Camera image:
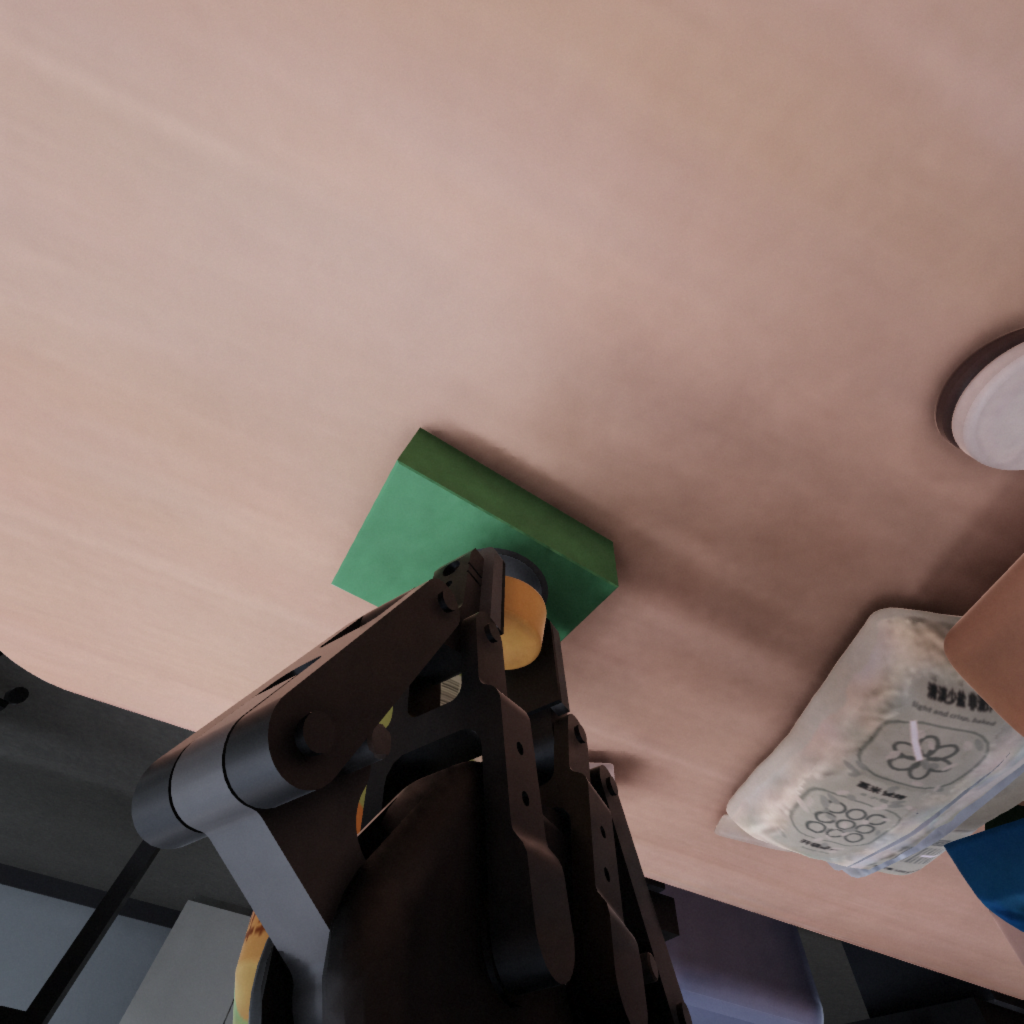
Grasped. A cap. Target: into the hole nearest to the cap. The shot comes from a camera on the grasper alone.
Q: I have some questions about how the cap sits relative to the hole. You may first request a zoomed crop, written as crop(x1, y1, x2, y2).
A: crop(420, 490, 610, 680)
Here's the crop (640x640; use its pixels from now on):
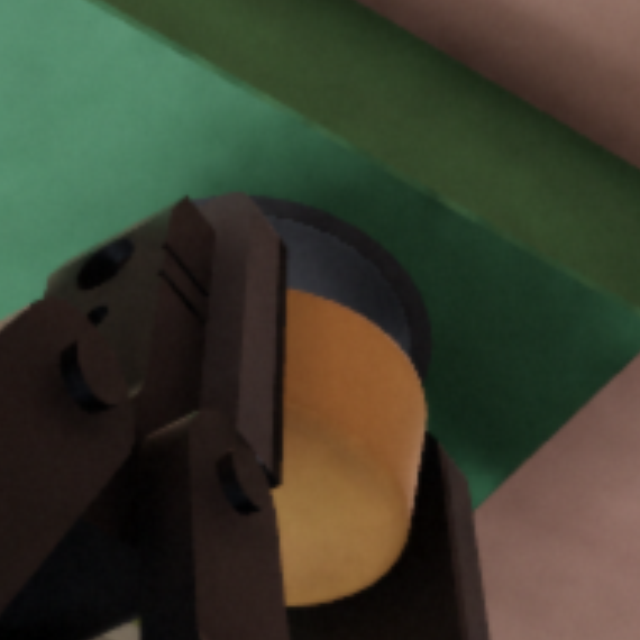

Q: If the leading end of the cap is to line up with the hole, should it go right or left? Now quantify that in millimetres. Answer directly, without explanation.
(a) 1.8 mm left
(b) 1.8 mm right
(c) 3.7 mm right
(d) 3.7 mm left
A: d

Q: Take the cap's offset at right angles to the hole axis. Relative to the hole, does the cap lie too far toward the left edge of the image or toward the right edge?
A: It lies too far toward the right edge.

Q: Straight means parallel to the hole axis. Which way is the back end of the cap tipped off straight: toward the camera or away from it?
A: The back end is tipped away from the camera.

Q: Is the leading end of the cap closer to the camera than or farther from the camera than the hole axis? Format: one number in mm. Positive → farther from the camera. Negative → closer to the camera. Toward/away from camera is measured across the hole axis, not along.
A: -8.4
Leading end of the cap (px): [280, 388]
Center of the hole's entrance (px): [256, 335]
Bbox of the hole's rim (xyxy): [106, 213, 409, 445]
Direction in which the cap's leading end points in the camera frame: [0.17, -0.58, 0.80]
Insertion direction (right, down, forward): [0.10, -0.53, 0.84]
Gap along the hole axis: 16.3 mm
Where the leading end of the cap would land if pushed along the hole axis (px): [297, 287]
